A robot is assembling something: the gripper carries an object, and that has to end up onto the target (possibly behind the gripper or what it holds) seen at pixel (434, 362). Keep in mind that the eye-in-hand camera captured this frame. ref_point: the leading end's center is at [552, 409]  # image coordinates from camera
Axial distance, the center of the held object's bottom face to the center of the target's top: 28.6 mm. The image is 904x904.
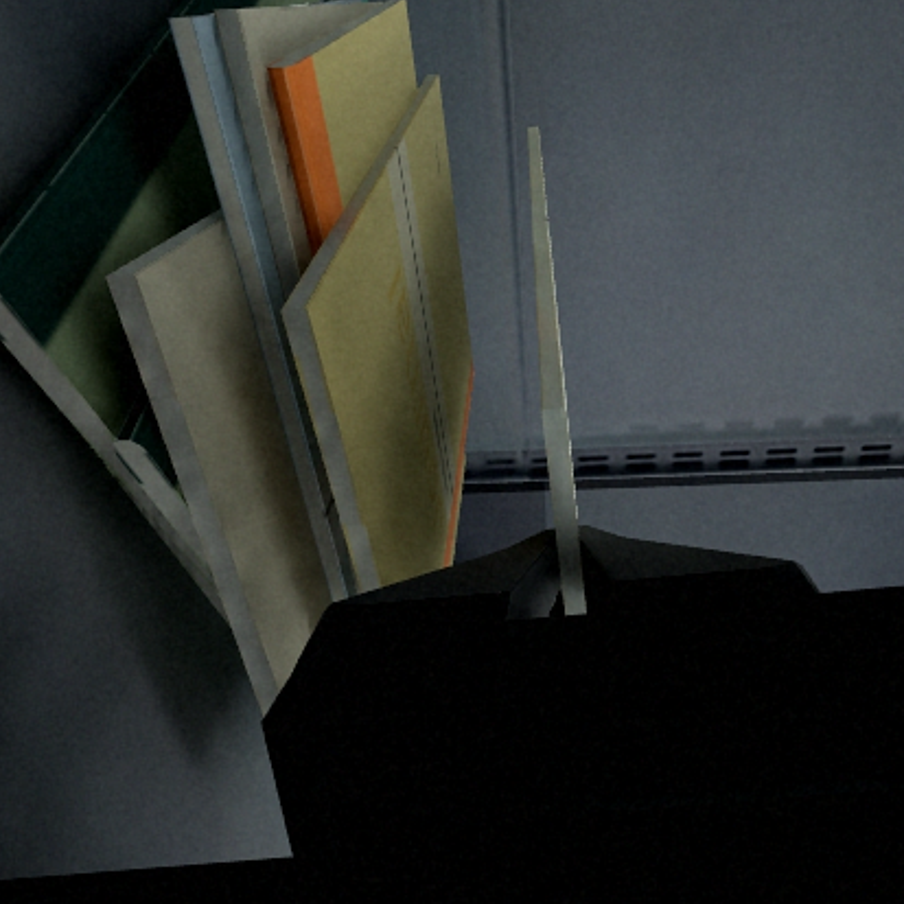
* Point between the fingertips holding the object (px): [569, 558]
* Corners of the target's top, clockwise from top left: [439, 72], [474, 379], [427, 758], [308, 306]
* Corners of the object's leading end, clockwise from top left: [527, 127], [556, 408], [585, 784], [541, 410]
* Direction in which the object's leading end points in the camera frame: [-1.00, 0.09, 0.03]
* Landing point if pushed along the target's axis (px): [442, 413]

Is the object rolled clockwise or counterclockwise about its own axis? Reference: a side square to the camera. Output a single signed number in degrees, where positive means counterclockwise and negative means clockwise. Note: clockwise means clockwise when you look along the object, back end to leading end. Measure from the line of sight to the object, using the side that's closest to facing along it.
35

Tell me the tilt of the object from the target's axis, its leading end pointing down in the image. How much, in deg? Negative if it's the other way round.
3

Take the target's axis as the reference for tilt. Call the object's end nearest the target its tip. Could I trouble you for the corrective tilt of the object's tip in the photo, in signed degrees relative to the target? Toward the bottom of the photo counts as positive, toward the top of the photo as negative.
-3°

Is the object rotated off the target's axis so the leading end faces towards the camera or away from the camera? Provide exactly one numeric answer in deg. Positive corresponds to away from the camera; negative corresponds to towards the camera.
1

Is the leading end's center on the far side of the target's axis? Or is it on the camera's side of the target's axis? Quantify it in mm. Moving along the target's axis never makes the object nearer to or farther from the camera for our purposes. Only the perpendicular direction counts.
Unclear from this view: probably between 0.0 mm and 13.0 mm to the far side. A closer look or another angle would help.

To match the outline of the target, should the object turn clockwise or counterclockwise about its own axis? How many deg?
0 degrees
